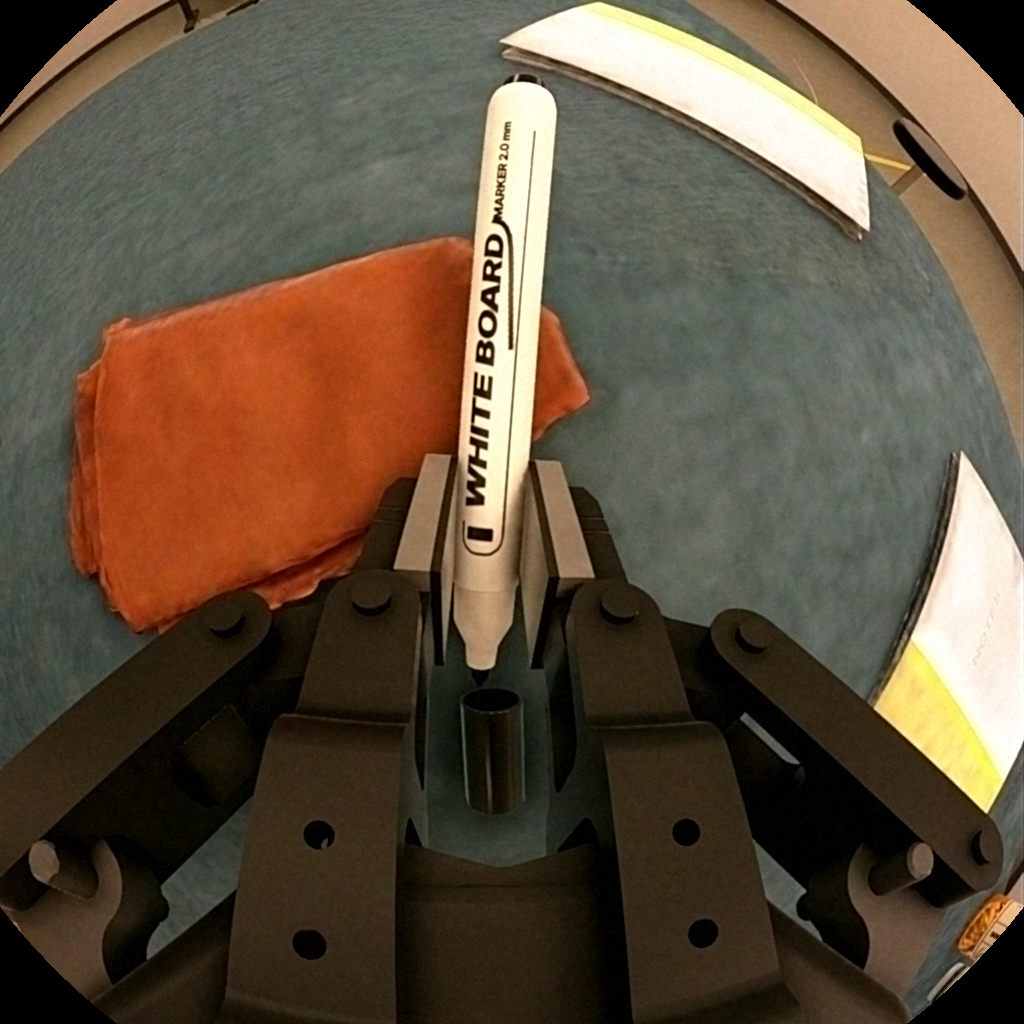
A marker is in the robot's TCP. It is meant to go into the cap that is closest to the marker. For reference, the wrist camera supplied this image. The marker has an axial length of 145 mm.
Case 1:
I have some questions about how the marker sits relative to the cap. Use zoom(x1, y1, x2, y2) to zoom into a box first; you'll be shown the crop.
zoom(360, 550, 580, 770)
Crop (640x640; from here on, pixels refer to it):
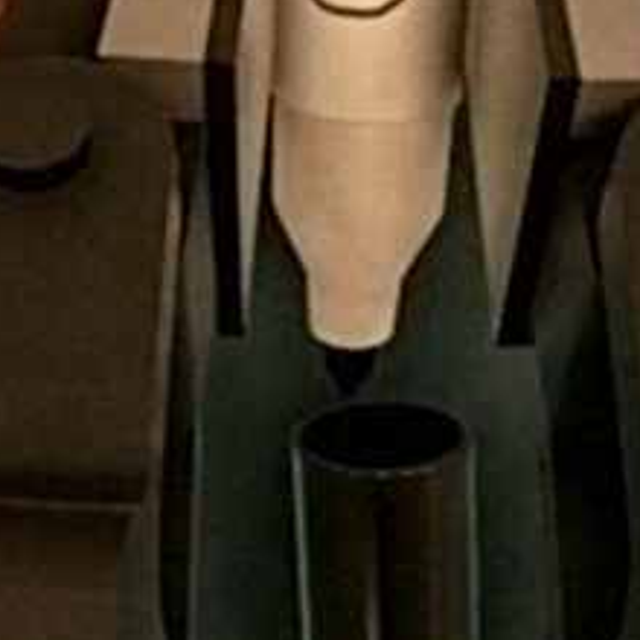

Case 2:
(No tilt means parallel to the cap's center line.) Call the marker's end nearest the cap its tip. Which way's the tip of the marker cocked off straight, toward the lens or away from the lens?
Away

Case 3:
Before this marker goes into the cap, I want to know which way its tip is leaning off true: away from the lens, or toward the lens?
Away from the lens

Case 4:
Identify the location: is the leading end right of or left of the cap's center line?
Left

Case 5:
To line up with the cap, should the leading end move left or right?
Right

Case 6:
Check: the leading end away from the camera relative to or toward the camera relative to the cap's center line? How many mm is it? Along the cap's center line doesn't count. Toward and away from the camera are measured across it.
Toward, 2.1 mm

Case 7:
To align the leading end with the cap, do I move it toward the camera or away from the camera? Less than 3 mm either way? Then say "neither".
neither

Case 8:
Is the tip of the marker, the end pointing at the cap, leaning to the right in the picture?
No

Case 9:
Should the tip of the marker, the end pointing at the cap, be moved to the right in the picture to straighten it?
Yes

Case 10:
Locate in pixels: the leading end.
(348, 390)

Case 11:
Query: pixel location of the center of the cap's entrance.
(381, 434)

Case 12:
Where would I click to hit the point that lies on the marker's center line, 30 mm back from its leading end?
(367, 39)

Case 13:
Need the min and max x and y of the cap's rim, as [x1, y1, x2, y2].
[303, 404, 459, 467]

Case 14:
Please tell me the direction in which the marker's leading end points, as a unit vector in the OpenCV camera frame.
[-0.07, 0.98, 0.19]

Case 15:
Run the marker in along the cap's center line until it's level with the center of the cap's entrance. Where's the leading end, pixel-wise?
(350, 445)

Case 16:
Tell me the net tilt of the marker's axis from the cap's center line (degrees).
11 degrees

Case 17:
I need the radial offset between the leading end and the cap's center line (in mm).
3.4 mm
